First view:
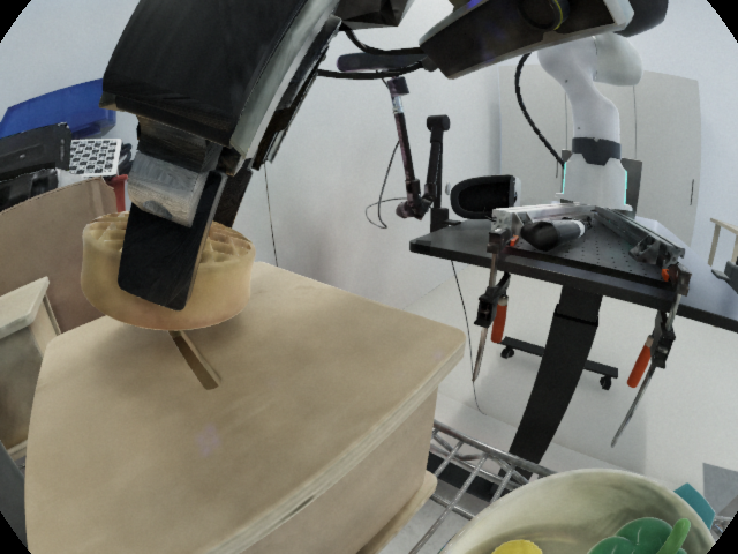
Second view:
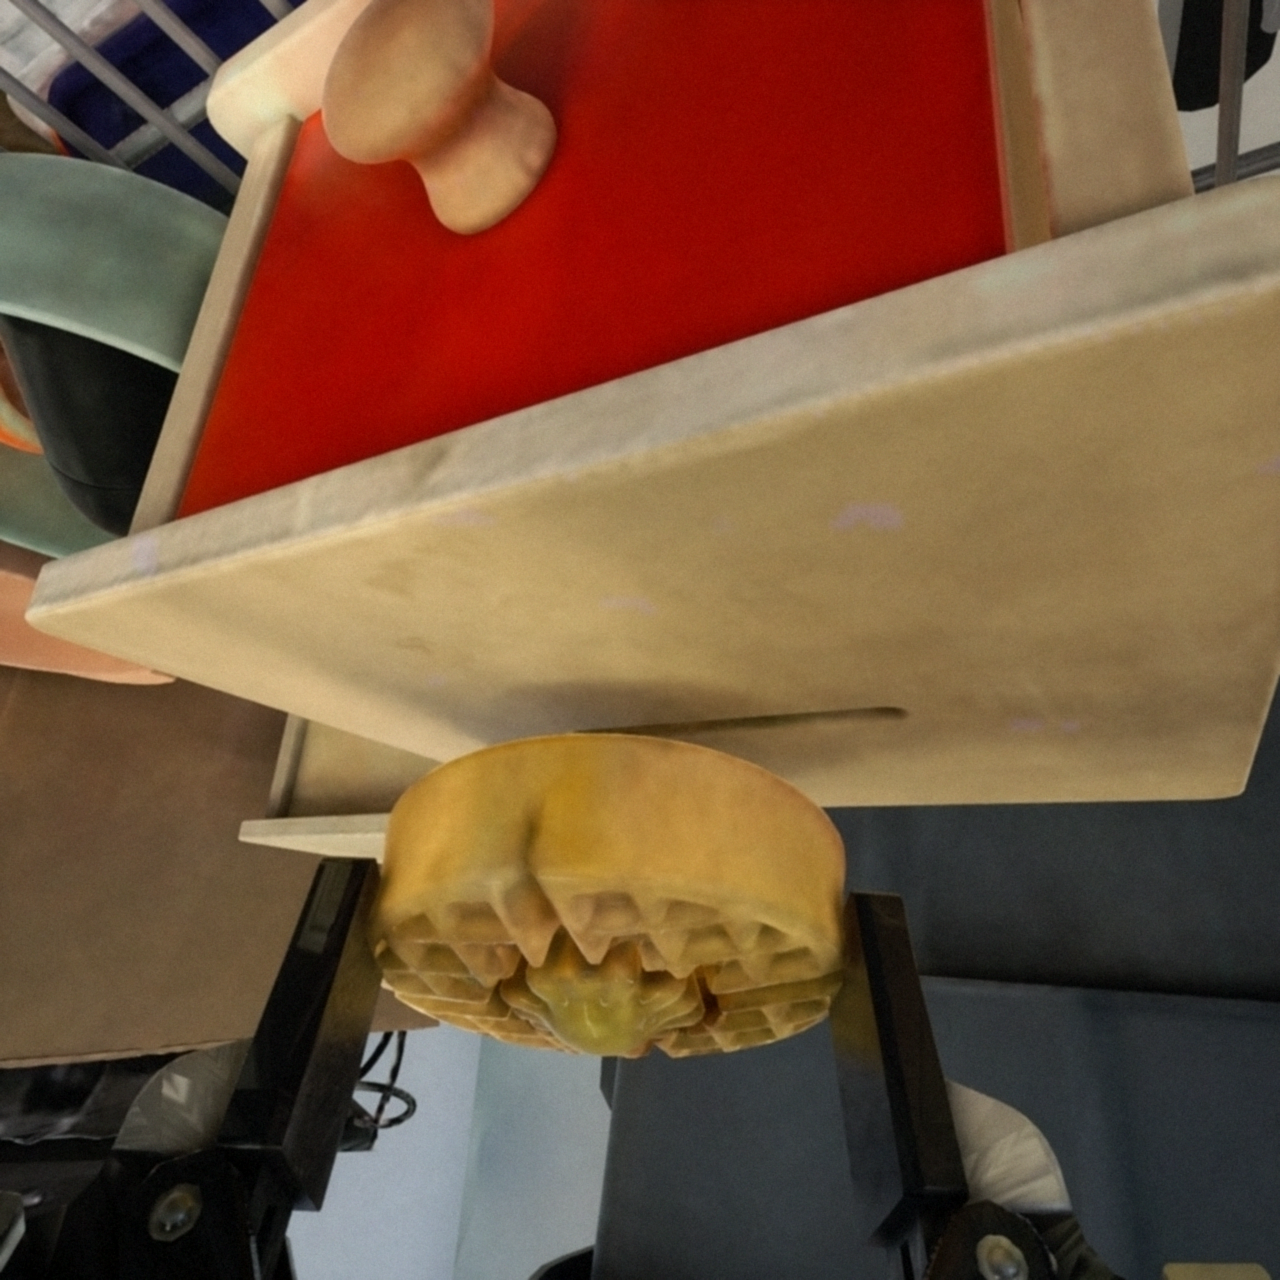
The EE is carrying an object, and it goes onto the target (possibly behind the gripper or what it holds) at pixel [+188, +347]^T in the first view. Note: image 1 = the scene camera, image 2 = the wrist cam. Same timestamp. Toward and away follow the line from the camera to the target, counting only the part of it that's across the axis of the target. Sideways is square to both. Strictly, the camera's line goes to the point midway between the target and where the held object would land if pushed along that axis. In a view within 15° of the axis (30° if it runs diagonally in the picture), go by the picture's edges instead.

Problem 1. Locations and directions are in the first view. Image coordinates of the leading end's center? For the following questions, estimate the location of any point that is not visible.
(165, 284)

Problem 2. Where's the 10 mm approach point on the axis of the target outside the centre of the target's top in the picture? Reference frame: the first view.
(180, 324)

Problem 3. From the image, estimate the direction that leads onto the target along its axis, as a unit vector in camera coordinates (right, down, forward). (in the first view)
[0.04, 0.93, 0.37]

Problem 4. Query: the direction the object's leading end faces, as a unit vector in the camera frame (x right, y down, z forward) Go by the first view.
[-0.30, 0.92, 0.26]

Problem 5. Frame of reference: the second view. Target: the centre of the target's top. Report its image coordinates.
(722, 726)

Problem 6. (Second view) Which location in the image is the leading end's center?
(615, 852)

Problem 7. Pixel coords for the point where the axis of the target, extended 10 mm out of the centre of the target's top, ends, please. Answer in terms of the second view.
(719, 786)

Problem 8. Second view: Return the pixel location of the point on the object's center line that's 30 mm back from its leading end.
(600, 1045)

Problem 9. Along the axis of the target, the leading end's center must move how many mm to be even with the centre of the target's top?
21 mm

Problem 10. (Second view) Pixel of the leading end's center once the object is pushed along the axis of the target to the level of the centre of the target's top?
(625, 732)

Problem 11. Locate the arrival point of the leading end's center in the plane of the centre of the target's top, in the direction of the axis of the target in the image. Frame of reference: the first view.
(179, 328)

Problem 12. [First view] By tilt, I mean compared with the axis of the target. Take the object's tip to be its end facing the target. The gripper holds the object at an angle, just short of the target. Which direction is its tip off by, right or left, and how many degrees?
Left, 18.9 degrees

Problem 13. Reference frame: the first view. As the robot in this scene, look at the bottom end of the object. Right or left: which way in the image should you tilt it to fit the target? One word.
right

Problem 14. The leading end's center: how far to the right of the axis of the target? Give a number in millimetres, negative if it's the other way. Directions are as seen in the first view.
-1

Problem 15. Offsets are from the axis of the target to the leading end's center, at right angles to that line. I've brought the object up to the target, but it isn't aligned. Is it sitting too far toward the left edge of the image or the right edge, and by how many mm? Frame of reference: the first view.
The left edge, 1 mm

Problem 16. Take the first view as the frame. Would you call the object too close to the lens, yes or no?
No

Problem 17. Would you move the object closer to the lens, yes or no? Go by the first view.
Yes

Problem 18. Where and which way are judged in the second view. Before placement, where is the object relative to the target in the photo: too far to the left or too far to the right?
It's too far to the left.

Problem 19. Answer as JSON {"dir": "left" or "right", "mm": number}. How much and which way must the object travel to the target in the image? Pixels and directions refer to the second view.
{"dir": "right", "mm": 16}
